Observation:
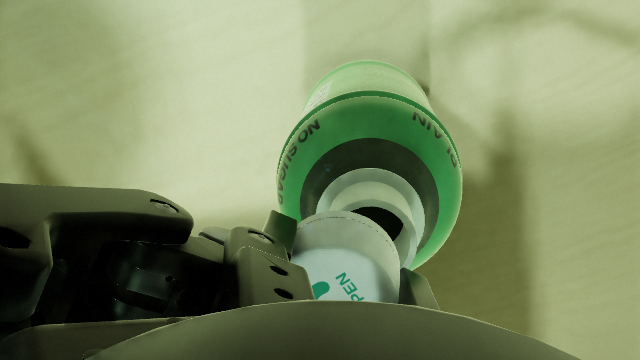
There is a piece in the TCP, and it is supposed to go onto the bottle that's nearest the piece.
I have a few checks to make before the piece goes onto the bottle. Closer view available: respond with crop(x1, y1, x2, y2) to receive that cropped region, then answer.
crop(220, 70, 510, 360)
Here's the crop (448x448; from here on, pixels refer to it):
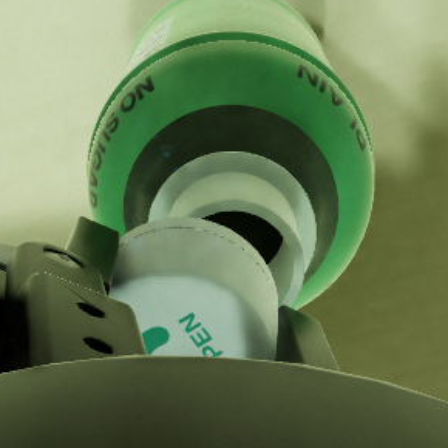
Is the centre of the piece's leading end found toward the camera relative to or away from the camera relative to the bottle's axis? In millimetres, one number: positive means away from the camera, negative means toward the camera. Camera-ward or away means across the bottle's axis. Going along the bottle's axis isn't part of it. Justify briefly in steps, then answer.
Leading end at (183, 303), bottle at (232, 269)
Gap along the axis ≈ 13.5 mm
Pushed straight on, it lands at (186, 275)
Its miss has a component of 8.2 px away from the camera
Scale that way ≈ 5.4 px/mm
Offset = 8.2 / 5.4 = 1.5 mm
Answer: 1.5
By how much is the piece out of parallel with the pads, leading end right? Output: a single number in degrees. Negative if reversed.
0
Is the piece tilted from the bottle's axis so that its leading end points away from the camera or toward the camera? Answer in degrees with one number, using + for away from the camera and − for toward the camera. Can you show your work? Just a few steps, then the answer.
If it were straight, the piece would be seen about 21° from end-on
It's seen about 26° from end-on
Its rear end leans 26 - 21 = 5° away from the camera, so its leading end points toward the camera
Answer: -5
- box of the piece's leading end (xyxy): [91, 216, 277, 386]
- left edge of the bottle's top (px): (160, 266)
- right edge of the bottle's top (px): (305, 271)
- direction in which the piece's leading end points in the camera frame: [0.10, -0.32, 0.94]
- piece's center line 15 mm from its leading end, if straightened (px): (180, 339)
